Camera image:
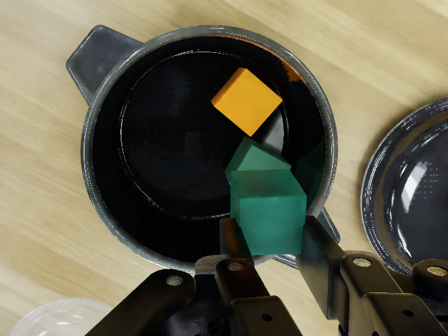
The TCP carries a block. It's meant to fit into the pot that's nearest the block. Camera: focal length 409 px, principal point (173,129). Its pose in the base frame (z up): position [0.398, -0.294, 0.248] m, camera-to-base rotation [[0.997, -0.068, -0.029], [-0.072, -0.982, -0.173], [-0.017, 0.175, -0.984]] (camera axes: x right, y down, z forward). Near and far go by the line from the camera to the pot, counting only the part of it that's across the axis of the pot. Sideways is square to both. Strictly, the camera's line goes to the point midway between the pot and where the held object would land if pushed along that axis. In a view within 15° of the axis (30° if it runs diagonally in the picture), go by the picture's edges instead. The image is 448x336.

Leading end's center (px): (259,195)
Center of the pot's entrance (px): (209,157)
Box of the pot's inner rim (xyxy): [90, 35, 329, 267]
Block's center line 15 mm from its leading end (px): (266,213)
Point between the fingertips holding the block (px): (266,239)
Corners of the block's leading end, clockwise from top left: (230,170), (289,168), (286,220), (230,222)
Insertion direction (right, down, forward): [0.02, -0.17, 0.98]
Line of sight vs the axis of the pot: 15 degrees
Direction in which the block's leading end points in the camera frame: [0.01, -0.31, 0.95]
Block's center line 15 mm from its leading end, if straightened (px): (266,208)
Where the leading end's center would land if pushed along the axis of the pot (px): (252,183)
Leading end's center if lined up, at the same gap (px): (211,167)
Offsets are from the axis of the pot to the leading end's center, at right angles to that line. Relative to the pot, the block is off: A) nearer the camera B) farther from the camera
B
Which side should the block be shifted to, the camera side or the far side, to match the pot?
The camera side, 20.3 mm.
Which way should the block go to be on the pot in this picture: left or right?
left
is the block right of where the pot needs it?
yes
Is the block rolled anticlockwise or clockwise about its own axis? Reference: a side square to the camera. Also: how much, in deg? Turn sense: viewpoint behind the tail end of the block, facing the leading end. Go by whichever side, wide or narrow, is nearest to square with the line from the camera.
22 degrees clockwise
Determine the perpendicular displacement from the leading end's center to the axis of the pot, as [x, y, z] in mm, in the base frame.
[-20.0, 14.3, 0.0]
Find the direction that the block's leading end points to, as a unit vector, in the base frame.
[0.00, 0.14, -0.99]
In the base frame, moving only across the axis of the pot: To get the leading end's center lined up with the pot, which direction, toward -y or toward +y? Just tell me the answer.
+y
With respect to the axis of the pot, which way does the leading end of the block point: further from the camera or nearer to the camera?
Nearer
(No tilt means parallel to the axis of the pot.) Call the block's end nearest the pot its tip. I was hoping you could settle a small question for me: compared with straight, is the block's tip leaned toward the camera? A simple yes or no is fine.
Yes
